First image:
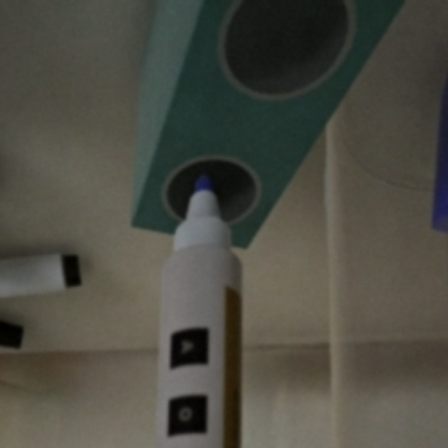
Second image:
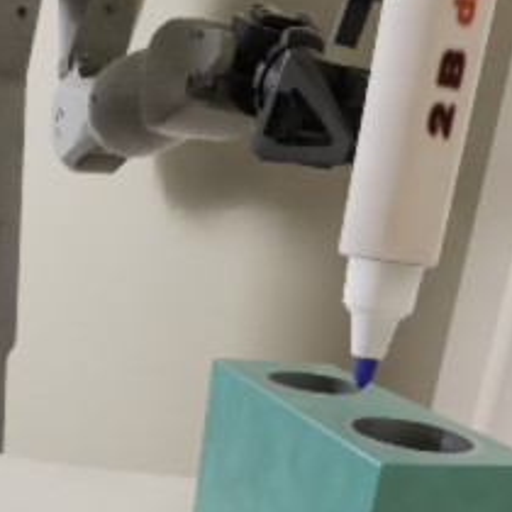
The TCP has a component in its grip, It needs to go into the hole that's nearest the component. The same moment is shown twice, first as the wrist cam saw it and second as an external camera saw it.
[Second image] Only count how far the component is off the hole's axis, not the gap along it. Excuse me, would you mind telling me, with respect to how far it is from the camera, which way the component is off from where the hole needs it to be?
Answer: Too far from the camera
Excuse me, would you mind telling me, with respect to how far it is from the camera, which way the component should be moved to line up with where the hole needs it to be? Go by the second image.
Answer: Nearer the camera
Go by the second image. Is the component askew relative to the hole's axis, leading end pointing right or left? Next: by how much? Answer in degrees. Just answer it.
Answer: Left, 0.3°
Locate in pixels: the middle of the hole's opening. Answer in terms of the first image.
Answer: (211, 194)
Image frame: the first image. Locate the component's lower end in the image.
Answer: (204, 176)
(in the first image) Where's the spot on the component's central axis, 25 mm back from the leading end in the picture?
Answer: (201, 276)
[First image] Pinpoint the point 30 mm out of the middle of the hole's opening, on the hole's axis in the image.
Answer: (207, 305)
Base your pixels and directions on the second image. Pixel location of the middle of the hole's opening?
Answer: (411, 434)
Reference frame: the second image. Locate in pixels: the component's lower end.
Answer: (360, 387)
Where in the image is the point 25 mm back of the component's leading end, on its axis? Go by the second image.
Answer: (388, 250)
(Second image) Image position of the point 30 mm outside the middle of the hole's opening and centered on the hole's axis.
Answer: (450, 262)
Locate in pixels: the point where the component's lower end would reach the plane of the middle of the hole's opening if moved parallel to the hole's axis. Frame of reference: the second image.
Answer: (355, 416)
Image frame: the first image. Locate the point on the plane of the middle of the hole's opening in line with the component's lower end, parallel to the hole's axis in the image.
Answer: (204, 155)
